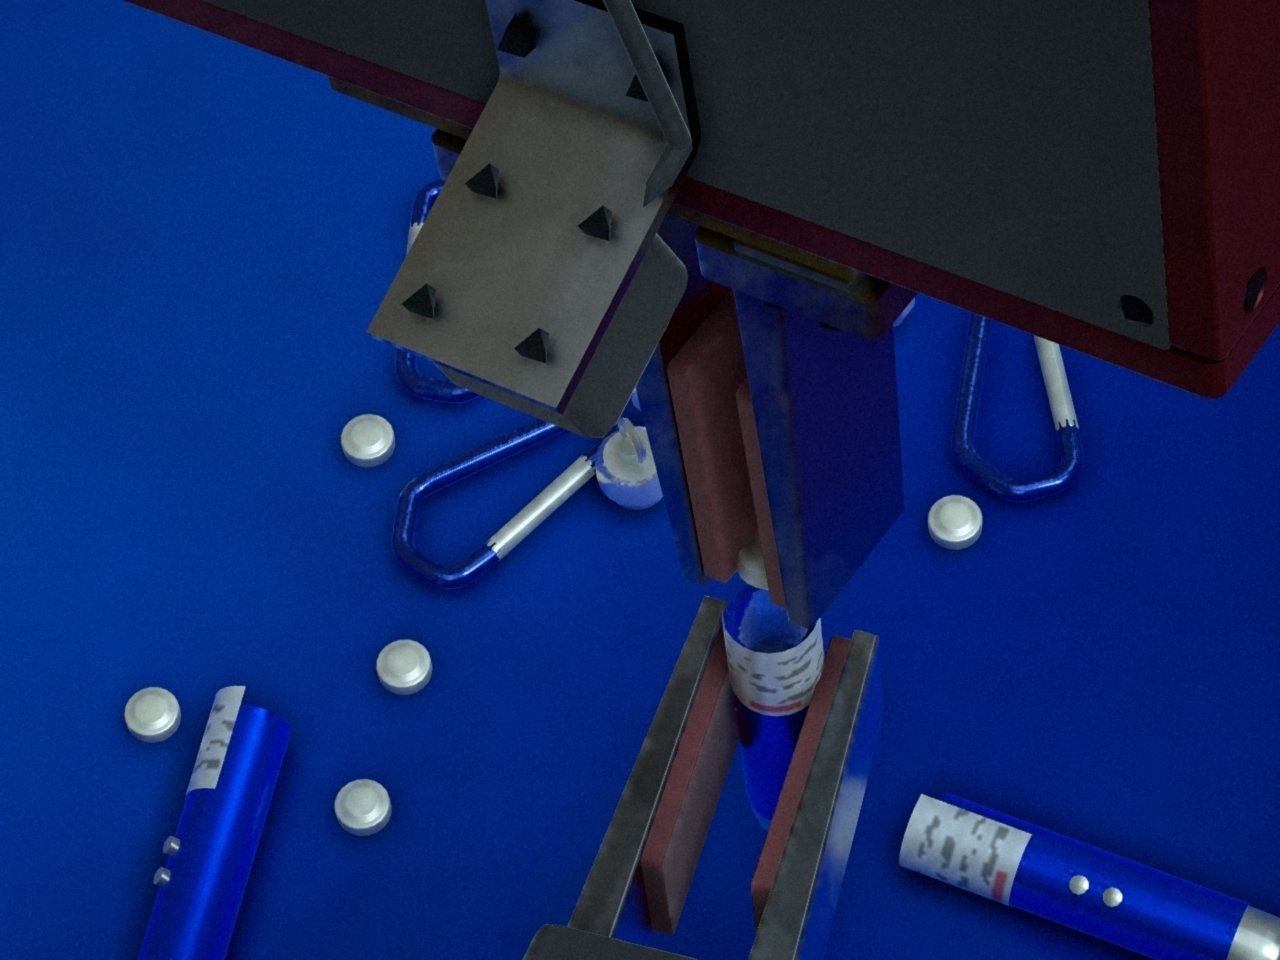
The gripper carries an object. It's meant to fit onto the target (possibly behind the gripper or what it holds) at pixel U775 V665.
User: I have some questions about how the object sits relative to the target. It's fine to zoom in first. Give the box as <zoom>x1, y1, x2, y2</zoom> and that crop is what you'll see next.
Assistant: <zoom>670, 480, 930, 740</zoom>
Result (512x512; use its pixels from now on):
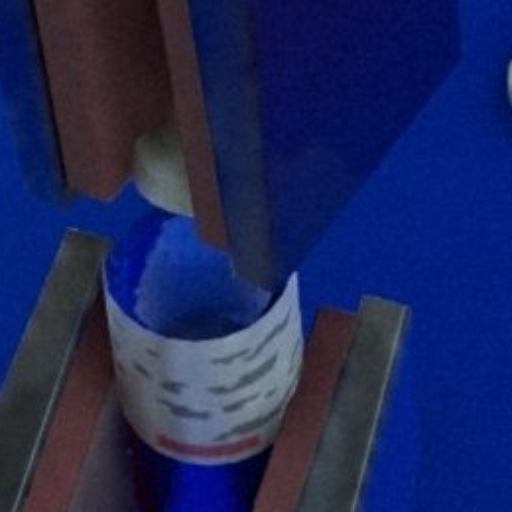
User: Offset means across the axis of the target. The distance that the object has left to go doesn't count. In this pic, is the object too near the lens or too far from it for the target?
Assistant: Too near
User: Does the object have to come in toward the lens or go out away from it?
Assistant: out
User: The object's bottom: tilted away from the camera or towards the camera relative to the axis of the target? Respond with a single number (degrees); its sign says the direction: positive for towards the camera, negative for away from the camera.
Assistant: 24
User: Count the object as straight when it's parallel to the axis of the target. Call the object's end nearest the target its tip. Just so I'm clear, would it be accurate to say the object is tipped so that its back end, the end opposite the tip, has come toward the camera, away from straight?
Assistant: No
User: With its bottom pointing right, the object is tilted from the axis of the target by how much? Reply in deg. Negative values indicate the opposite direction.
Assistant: -6
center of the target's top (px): (208, 364)
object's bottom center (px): (197, 179)
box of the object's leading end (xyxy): [132, 140, 262, 218]
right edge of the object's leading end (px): (263, 179)
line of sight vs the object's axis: 53 degrees
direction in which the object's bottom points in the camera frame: [-0.02, 0.81, 0.58]
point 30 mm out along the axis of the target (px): (190, 164)
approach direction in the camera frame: [0.07, 0.50, 0.87]
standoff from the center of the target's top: 32 mm
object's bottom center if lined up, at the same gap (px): (189, 151)
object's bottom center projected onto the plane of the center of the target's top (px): (215, 391)
